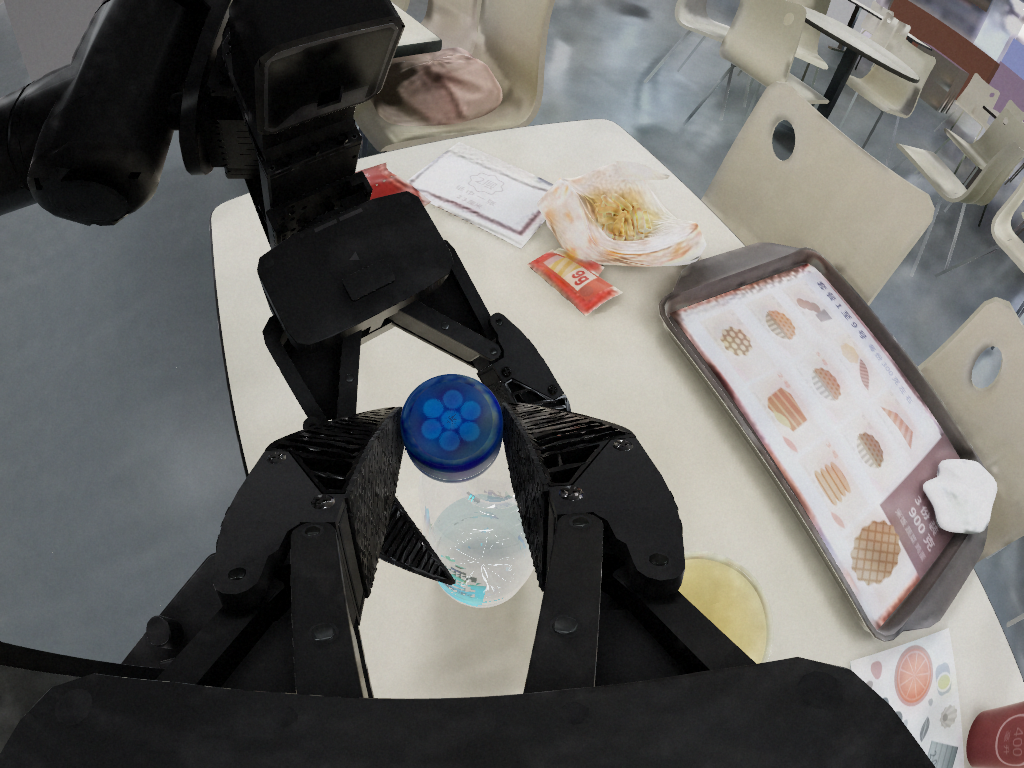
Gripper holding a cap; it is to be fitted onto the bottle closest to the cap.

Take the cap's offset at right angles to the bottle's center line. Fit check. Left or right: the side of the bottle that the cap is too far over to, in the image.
Left
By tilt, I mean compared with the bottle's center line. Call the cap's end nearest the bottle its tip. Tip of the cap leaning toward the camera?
No
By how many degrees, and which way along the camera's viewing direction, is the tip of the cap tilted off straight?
9° away from the camera
